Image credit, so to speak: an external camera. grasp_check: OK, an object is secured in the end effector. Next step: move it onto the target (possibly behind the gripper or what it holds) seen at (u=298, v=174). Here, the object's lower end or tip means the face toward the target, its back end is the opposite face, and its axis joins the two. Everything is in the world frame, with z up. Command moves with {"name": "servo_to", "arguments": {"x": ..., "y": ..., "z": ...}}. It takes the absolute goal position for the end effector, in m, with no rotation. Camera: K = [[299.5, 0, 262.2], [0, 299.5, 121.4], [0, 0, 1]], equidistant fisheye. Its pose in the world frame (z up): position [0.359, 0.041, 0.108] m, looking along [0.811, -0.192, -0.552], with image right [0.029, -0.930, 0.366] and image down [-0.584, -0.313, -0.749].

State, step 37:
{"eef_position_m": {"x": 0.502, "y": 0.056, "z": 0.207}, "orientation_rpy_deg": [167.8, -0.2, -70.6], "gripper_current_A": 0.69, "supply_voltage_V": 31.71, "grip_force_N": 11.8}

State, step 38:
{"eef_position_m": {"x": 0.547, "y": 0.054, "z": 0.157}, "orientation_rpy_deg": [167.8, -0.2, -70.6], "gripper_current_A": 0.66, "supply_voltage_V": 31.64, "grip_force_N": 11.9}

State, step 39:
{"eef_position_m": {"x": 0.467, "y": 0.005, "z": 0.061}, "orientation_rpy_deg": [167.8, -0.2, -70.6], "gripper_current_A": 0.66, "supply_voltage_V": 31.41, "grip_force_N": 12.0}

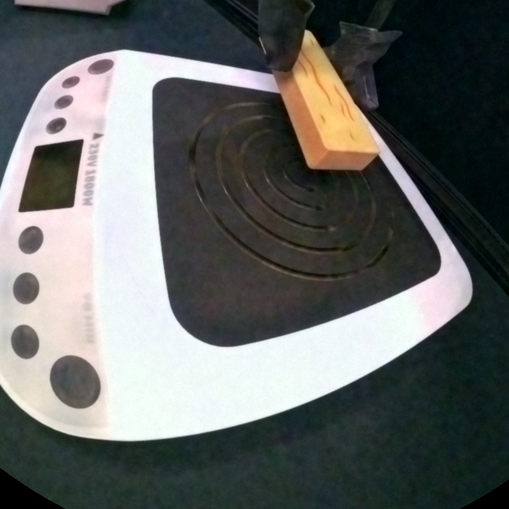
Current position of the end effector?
{"x": 0.467, "y": 0.005, "z": 0.061}

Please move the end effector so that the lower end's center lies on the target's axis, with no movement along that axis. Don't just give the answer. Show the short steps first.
Now at {"x": 0.467, "y": 0.005, "z": 0.061}
Move by {"x": -0.025, "y": -0.006, "z": 0.000}
x: 0.467 - 0.025 = 0.442
y: 0.005 - 0.006 = -0.001
z: 0.061 + 0.000 = 0.061
Answer: {"name": "servo_to", "arguments": {"x": 0.442, "y": -0.001, "z": 0.061}}
